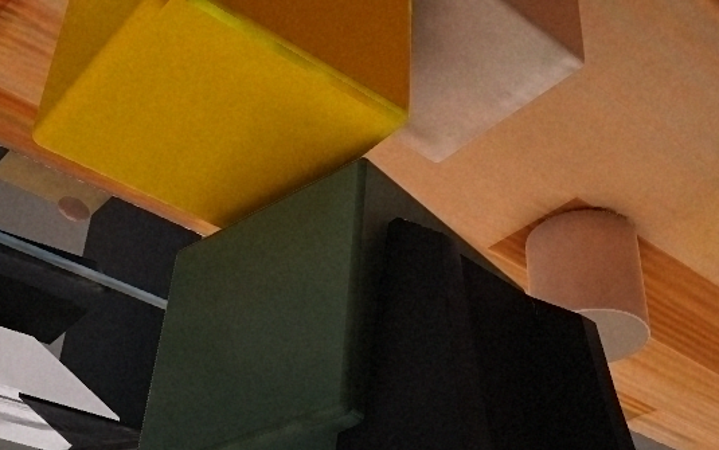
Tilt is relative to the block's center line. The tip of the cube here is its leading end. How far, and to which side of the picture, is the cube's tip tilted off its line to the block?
2° to the right
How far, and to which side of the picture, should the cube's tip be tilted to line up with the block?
2° to the left
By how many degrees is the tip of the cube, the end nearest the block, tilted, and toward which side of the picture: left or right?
2° to the right
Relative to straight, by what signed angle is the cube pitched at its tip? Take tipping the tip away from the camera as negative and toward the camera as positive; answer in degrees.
-2°
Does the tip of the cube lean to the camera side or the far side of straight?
It leans to the far side, by 2°.
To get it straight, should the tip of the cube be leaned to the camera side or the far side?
Lean it 2° to the camera side.
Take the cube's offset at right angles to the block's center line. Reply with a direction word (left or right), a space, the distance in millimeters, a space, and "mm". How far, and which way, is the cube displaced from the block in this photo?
left 8.7 mm
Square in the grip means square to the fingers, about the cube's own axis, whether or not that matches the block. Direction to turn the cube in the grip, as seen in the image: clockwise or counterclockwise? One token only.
counterclockwise
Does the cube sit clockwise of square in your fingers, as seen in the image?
Yes
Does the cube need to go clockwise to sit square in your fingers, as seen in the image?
No
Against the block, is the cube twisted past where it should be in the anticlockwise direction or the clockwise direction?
clockwise
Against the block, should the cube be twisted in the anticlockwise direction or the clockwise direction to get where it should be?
anticlockwise
